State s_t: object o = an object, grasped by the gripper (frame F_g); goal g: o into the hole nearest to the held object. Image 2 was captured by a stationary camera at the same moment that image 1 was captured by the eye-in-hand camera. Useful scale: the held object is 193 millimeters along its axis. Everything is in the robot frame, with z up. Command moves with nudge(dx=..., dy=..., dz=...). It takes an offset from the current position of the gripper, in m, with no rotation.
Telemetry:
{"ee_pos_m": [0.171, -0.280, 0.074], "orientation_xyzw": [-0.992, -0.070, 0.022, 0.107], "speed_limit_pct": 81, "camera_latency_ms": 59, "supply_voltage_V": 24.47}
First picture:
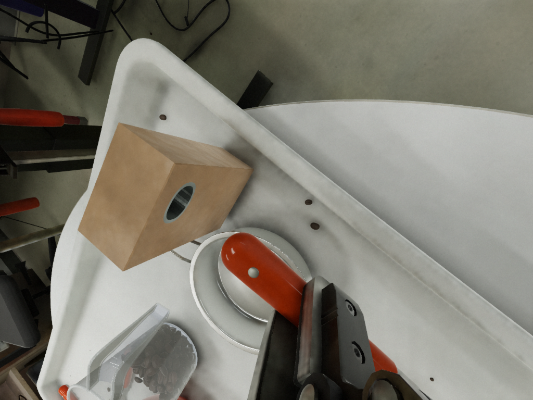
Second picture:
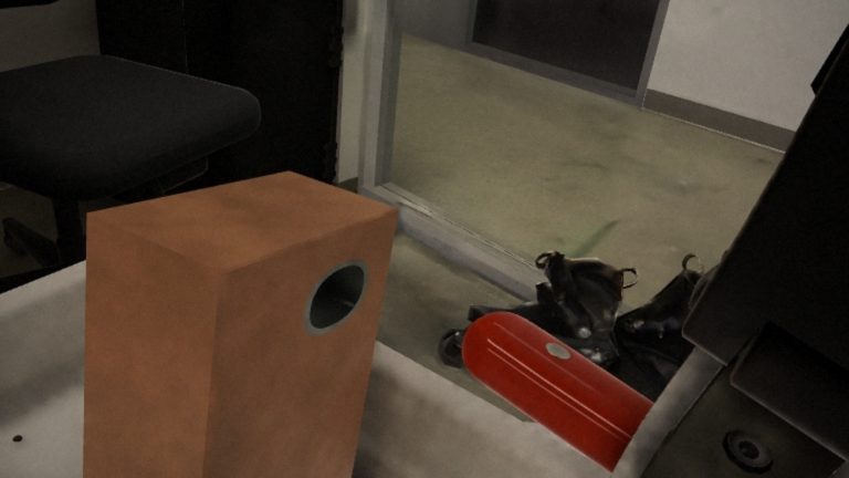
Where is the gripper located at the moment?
[0.171, -0.280, 0.074]
